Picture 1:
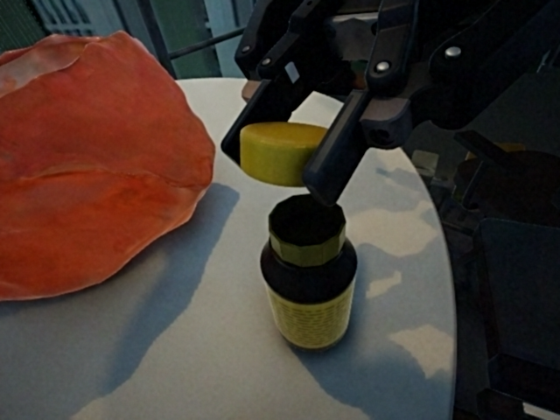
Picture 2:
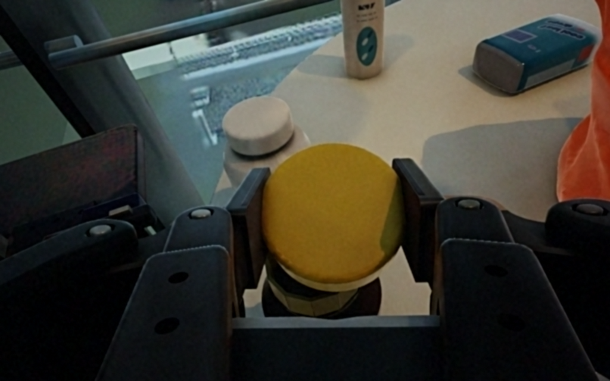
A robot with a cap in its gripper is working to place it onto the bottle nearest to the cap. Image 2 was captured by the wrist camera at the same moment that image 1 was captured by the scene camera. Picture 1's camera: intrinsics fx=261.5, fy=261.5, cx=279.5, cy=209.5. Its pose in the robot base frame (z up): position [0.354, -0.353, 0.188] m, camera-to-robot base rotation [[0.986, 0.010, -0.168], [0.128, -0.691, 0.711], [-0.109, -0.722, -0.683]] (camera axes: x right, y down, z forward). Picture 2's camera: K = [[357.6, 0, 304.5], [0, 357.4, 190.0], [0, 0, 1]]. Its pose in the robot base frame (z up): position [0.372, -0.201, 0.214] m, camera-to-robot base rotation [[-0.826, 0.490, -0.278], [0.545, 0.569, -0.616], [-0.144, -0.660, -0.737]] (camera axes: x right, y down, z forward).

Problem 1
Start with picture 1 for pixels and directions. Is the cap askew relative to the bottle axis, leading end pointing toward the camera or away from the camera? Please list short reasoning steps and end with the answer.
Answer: If it were straight, the cap would be seen about 55° from end-on
It's seen about 70° from end-on
Its back end leans 70 - 55 = 15° away from the camera, so its leading end points toward the camera
Final answer: Toward
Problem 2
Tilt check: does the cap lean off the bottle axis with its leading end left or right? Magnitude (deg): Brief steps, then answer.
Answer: Leading end at [289, 169]
10 mm back along its center line: [291, 146]
If it were straight, that would be at [287, 149]
The difference has a component of 3.9 px right
At about 2.44 px/mm, that's 3.9 / 2.44 = 1.6 mm
Its back end leans asin(1.6 / 10) = 9° that way, so its leading end points left
Final answer: Left, 9 degrees
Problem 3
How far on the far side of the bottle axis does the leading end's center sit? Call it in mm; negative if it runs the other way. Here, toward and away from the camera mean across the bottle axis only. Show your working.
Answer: Picture 1: leading end at [289, 169], bottle at [305, 218]
Picture 2: leading end at [333, 224], bottle at [311, 254]
Let g be the gap along the axis, d the offset away from picture 1's camera, and s the offset to the right in picture 1
s ≈ -5.4 mm
In picture 1 it looks 21.3 mm out along the axis: 0.7 g + 0.71 d + 0.02 s = 21.3
In picture 2 it looks 7.4 mm out along the axis: 0.54 g - 0.73 d - 0.42 s = 7.4
Solving: g = 21.5 mm, d = 8.9 mm
Final answer: 8.9
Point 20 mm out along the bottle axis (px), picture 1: [303, 184]
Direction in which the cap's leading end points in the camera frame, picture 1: [-0.06, 0.88, 0.48]
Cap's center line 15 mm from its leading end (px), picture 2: [332, 207]
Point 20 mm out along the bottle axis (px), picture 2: [303, 222]
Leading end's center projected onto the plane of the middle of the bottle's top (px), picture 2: [338, 259]
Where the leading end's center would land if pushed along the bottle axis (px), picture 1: [293, 206]
